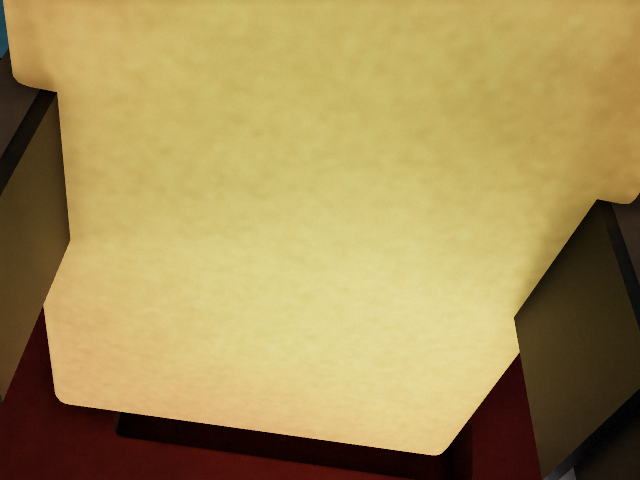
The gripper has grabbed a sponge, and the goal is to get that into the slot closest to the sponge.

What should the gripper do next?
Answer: Tilt the sponge's back end 15 degrees toward the bottom of the picture, pivoting on its leading end. Move the sponge 1.0 cm right and 0.2 cm toward the bottom of the picture. Then guide it straight in.
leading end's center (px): (260, 382)
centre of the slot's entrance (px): (304, 405)
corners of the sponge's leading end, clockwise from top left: (88, 309), (435, 363), (442, 460), (54, 406)
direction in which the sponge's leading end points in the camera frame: [-0.19, 0.66, 0.73]
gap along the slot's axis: 0.8 cm
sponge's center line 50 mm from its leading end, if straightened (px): (318, 268)
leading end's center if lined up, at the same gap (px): (312, 395)
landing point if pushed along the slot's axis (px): (255, 393)
